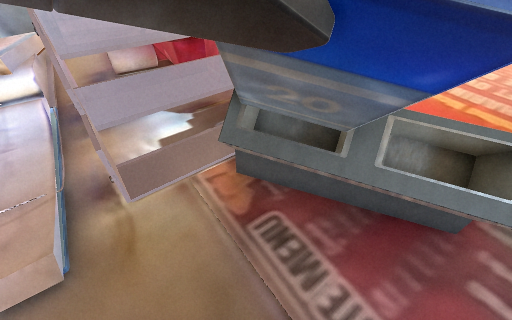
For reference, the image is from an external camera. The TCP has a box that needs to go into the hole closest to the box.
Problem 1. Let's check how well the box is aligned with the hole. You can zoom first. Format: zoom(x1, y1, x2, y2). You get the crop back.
zoom(160, 0, 440, 280)
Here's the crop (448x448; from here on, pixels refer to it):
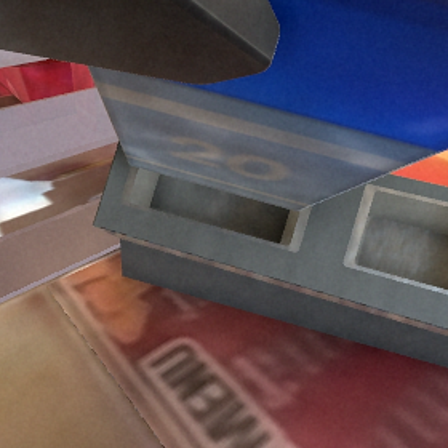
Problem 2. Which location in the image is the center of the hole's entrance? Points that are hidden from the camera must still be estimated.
(215, 189)
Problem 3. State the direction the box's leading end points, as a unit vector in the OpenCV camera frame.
[0.05, 0.02, 1.00]
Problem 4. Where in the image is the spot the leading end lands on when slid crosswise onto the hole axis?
(214, 179)
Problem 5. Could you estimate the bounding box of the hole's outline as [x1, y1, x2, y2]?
[128, 137, 310, 246]
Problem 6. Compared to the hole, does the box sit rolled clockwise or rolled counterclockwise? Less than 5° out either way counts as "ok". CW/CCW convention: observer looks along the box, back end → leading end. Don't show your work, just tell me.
ok
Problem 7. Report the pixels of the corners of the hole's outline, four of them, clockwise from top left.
(148, 137), (310, 174), (289, 246), (128, 202)
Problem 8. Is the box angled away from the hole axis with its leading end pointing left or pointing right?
Left
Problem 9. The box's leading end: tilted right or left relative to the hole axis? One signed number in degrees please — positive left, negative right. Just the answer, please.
+8.0
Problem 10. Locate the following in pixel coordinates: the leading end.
(222, 153)
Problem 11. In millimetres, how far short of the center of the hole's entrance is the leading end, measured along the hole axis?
Hard to tell when looking along the axis: roughly 3 to 17 mm. A look from the side would settle it.
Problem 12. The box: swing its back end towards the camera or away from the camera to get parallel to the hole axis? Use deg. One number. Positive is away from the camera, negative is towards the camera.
+4.0
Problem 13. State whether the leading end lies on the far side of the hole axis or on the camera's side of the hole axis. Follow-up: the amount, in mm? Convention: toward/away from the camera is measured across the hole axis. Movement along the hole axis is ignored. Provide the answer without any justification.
Far side, 8 mm
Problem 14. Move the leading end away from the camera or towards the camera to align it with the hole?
Towards
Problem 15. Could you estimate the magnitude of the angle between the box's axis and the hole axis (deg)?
8.9°
